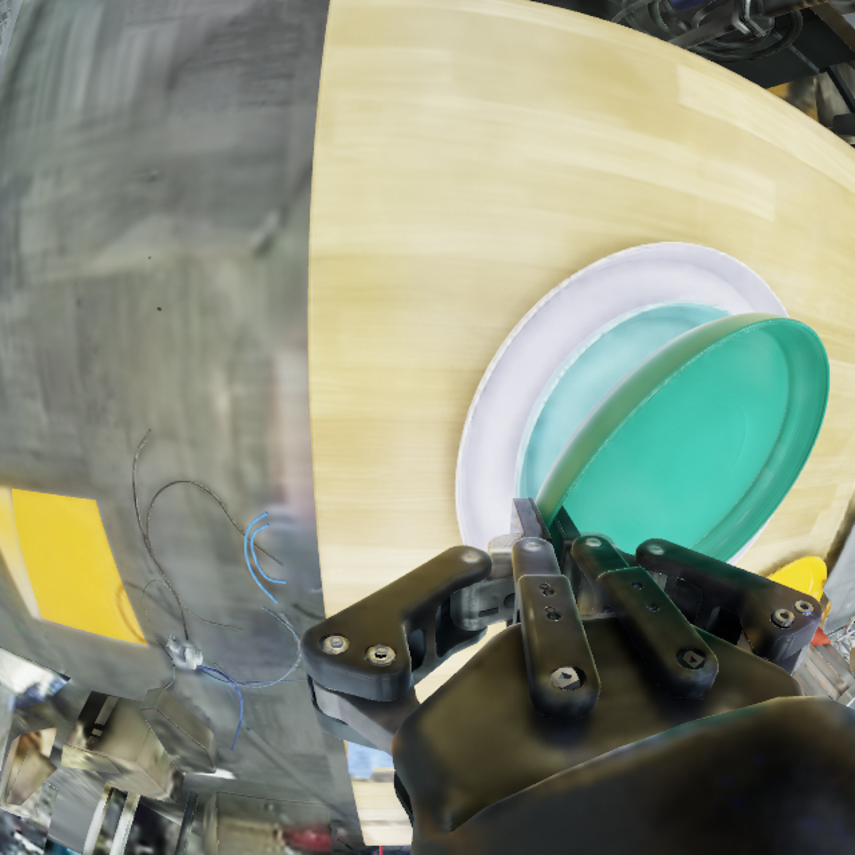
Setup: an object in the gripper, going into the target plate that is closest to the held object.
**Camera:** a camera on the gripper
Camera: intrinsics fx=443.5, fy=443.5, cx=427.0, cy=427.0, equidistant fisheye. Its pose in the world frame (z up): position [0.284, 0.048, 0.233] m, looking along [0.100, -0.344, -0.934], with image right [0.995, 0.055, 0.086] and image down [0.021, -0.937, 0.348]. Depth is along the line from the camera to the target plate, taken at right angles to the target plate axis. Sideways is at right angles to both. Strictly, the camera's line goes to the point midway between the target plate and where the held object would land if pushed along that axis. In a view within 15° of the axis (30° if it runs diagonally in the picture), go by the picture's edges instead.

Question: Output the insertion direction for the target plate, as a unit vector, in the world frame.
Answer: [0.00, 0.00, -1.00]
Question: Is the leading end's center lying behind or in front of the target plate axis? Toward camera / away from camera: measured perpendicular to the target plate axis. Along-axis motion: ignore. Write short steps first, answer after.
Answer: Leading end at (678, 476), target plate at (672, 469)
Gap along the axis ≈ 25.3 mm
Pushed straight in, it lands at (652, 455)
Its miss has a component of 24.7 px toward the viewer
Scale that way ≈ 1.31 px/mm
Offset = 24.7 / 1.31 = 18.9 mm
Answer: In front
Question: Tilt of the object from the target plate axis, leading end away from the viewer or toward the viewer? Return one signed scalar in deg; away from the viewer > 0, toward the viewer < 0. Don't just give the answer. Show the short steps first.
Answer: If it were straight, the object would be seen about 46° from end-on
It's seen about 62° from end-on
Its back end leans 62 - 46 = 16° away from the viewer, so its leading end points toward the viewer
Answer: -16
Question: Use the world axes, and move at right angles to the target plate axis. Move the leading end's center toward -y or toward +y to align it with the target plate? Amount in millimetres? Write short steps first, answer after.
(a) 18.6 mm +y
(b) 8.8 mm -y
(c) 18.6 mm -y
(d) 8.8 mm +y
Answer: Move toward the bottom of the picture ≈ -0.7 mm, along [-0.50, -0.87, 0.00]
Move away from the viewer ≈ 18.9 mm, along [0.87, -0.50, 0.00]
y: -0.7 × -0.87 + 18.9 × -0.5 = -8.8 mm
Answer: b
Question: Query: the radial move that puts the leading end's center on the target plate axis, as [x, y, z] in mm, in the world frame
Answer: [16.7, -8.8, 0.0]
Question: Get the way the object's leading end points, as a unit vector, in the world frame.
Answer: [-0.17, 0.24, -0.95]
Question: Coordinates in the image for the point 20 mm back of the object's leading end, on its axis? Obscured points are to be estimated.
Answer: (702, 503)
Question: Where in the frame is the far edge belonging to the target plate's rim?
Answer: (740, 527)
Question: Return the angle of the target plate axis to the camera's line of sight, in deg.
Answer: 44 deg
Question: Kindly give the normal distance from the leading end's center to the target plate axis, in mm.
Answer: 18.9 mm
